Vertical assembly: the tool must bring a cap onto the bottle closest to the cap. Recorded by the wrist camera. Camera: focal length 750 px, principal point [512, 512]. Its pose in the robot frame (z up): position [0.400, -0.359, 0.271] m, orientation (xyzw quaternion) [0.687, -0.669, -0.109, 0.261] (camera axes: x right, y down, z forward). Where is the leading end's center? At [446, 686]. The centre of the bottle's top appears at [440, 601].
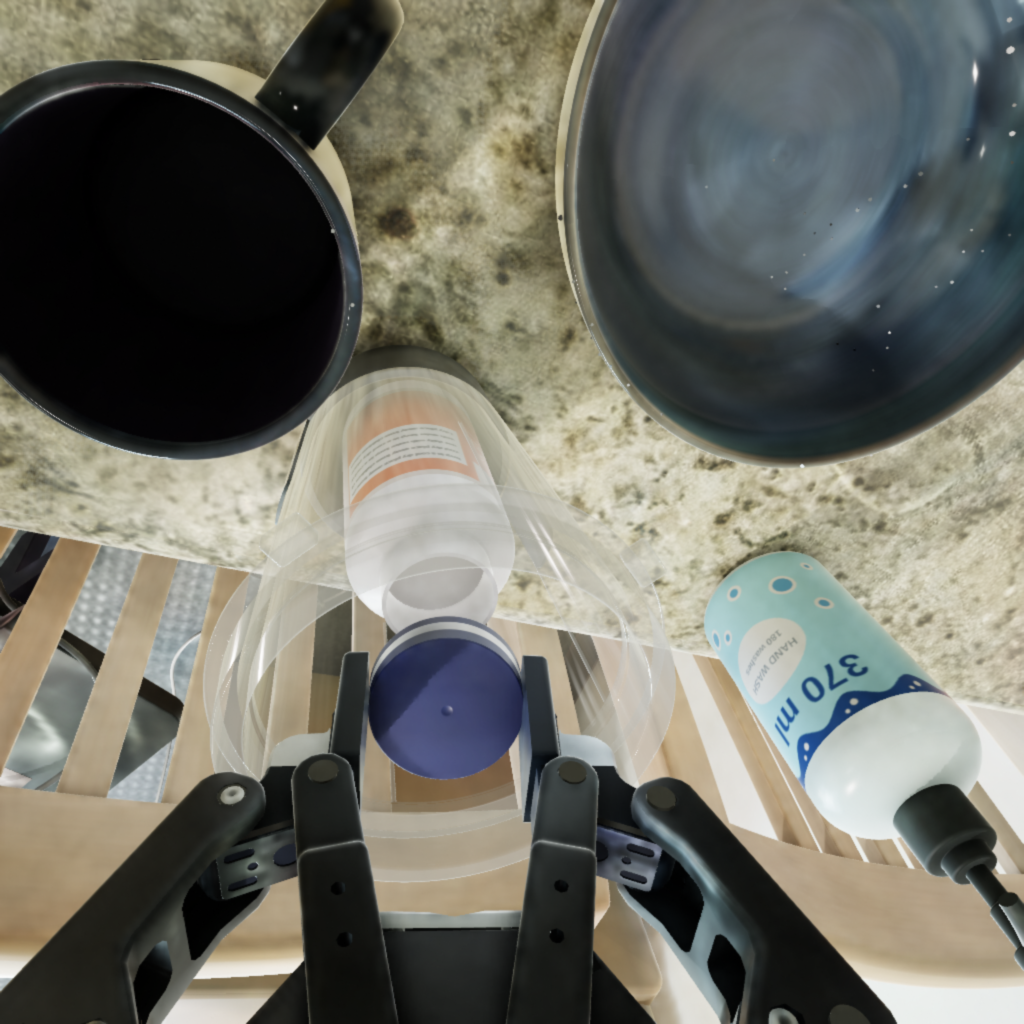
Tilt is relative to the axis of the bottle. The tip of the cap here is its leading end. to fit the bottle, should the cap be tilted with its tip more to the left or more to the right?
left
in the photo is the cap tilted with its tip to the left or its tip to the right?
right
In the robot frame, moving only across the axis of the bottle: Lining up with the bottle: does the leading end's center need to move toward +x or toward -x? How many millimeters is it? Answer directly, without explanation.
+x, 16.9 mm
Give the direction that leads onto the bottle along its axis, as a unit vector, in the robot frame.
[0.00, 0.00, -1.00]
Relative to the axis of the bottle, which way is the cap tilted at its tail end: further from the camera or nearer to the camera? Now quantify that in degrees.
nearer, 18°
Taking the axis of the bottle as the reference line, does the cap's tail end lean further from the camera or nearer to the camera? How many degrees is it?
nearer, 18°
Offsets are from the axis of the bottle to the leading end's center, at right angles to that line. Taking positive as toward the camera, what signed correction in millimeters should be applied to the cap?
+16.7 mm
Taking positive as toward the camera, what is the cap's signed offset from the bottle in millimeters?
-16.7 mm
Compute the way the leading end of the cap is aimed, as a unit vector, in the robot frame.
[-0.29, -0.12, -0.95]
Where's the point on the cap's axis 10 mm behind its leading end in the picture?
[446, 704]
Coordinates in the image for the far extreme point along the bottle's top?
[448, 645]
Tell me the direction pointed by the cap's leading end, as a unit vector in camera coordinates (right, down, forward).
[-0.10, -0.23, 0.97]
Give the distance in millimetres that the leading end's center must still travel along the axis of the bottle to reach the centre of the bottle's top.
14.9 mm
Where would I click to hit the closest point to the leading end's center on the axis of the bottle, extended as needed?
[447, 636]
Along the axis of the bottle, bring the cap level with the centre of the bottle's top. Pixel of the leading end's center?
[439, 649]
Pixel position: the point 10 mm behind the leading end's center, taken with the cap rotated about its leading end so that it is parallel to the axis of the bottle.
[451, 713]
